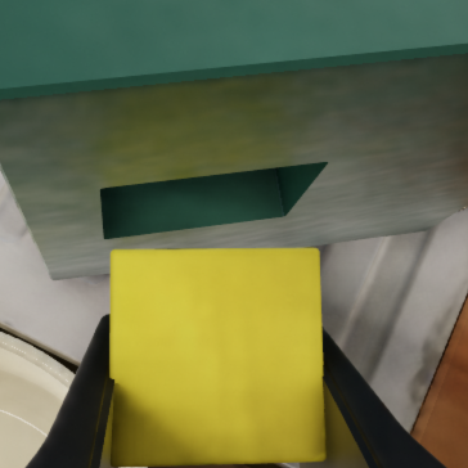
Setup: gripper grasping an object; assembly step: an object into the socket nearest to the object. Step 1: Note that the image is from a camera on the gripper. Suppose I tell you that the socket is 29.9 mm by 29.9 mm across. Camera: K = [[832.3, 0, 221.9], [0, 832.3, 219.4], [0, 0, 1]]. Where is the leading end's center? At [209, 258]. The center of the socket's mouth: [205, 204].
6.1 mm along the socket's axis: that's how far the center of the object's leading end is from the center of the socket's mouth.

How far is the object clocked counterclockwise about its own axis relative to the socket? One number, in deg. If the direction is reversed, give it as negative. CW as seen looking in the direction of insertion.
3
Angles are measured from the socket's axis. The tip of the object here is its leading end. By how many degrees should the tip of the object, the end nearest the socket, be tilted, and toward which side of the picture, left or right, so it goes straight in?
8° to the left
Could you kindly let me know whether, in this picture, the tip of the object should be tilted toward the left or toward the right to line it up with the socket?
The tip should be tilted toward the left.
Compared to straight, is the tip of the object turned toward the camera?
Yes
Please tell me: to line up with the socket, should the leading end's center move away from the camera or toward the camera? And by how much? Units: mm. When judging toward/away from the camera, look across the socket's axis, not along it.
toward, 10.2 mm
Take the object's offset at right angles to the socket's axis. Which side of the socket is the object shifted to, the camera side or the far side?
The far side, 10.2 mm.
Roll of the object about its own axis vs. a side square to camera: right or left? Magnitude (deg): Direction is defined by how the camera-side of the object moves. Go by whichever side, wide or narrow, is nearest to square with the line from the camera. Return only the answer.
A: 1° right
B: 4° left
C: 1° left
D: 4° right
D
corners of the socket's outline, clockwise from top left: [99, 188], [329, 161], [285, 216], [103, 239]
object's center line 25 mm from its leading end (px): [211, 422]
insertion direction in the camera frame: [-0.16, -0.96, 0.22]
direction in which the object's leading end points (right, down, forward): [-0.02, -0.99, 0.15]
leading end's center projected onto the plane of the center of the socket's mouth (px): [203, 220]
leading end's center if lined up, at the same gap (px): [211, 245]
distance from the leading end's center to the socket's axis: 10.2 mm
